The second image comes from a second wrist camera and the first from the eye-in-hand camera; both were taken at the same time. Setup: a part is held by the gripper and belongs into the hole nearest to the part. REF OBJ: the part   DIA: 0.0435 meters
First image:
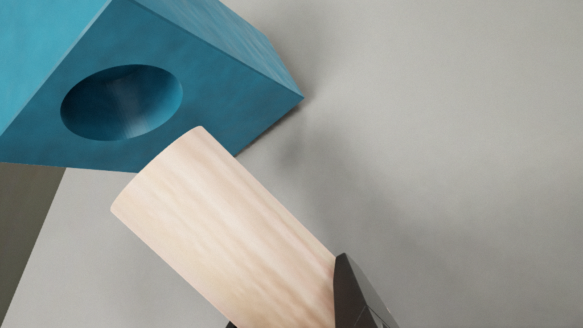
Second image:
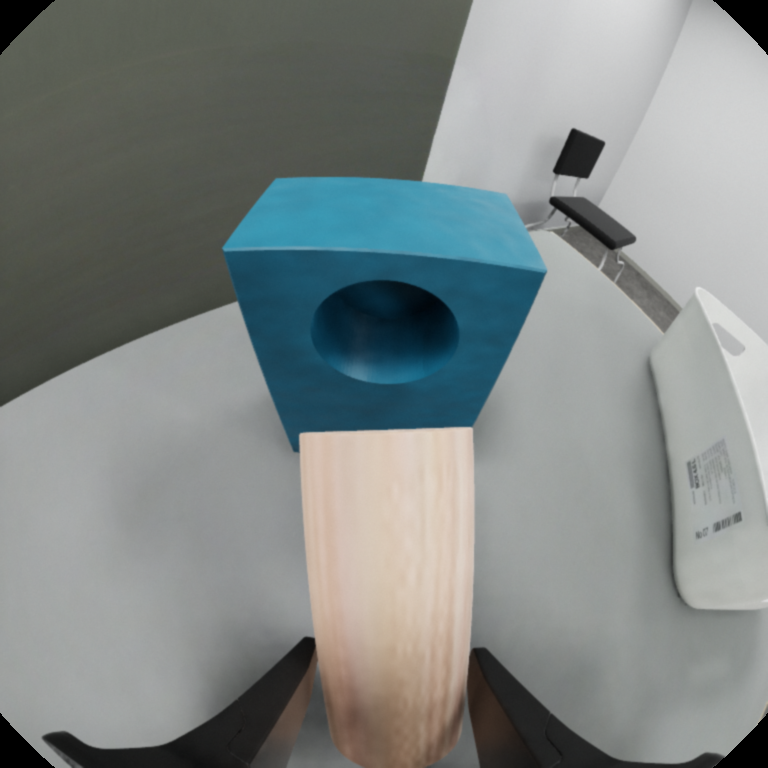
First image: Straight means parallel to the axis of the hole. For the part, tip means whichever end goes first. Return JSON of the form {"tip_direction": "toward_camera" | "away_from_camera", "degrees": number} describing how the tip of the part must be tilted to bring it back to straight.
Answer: {"tip_direction": "away_from_camera", "degrees": 18.5}
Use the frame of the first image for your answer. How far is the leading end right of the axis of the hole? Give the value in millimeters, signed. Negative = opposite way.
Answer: 2.3
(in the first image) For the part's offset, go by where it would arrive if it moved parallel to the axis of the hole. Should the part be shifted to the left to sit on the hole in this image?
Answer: Yes
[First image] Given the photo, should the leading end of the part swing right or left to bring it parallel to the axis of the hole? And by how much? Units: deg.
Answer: 23.2° right
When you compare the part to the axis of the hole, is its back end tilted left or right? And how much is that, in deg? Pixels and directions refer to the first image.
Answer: 23.2° right
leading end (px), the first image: [158, 167]
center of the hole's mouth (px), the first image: [126, 106]
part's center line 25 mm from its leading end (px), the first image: [208, 214]
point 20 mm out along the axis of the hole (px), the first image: [143, 147]
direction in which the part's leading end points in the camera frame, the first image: [-0.70, -0.70, -0.10]
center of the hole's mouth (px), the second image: [384, 339]
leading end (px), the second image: [385, 430]
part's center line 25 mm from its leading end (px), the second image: [389, 526]
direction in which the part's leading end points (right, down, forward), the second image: [-0.03, -0.99, 0.12]
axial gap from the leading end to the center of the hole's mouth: 30.0 mm
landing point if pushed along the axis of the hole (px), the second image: [390, 343]
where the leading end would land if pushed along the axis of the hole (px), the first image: [132, 104]
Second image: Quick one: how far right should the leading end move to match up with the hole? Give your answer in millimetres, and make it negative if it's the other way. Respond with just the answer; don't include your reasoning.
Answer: -1.9
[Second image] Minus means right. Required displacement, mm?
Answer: 1.9 mm
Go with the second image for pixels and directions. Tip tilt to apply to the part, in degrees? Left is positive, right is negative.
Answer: -5.3°
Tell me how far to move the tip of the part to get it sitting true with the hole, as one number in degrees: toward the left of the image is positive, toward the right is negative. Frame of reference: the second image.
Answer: -5.3°
